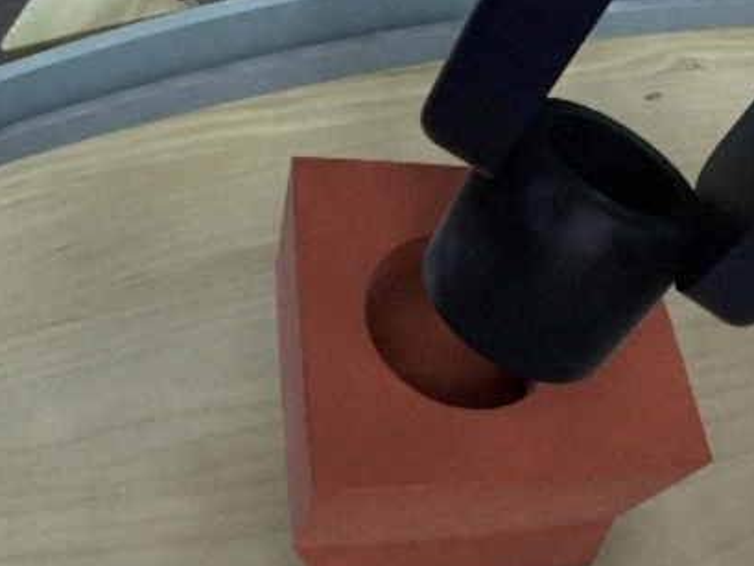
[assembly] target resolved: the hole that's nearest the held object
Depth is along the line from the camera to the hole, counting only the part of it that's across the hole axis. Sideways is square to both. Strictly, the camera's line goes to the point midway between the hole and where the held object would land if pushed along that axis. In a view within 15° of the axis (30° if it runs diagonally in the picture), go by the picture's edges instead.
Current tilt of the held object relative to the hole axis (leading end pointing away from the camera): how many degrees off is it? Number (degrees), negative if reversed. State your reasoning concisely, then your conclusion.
Leading end at (520, 298)
10 mm back along its center line: (573, 223)
If it were straight, that would be at (562, 238)
The difference has a component of 21.6 px away from the camera
At about 8.09 px/mm, that's 21.6 / 8.09 = 2.7 mm
Its tail end leans asin(2.7 / 10) = 16° that way, so its leading end points toward the camera
So: -16

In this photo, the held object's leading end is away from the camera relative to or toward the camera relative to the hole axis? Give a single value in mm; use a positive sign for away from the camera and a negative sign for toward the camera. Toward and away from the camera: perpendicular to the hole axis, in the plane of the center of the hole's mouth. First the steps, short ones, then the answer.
Leading end at (520, 298), hole at (465, 315)
Gap along the axis ≈ 13.8 mm
Pushed straight in, it lands at (476, 362)
Its miss has a component of 33.8 px toward the camera
Scale that way ≈ 7.33 px/mm
Offset = 33.8 / 7.33 = 4.6 mm
So: -4.6

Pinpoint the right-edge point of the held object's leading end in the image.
(608, 357)

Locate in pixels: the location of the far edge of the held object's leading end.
(548, 250)

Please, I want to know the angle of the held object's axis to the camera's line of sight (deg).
54°

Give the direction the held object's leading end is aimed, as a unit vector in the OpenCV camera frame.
[-0.40, 0.65, 0.65]
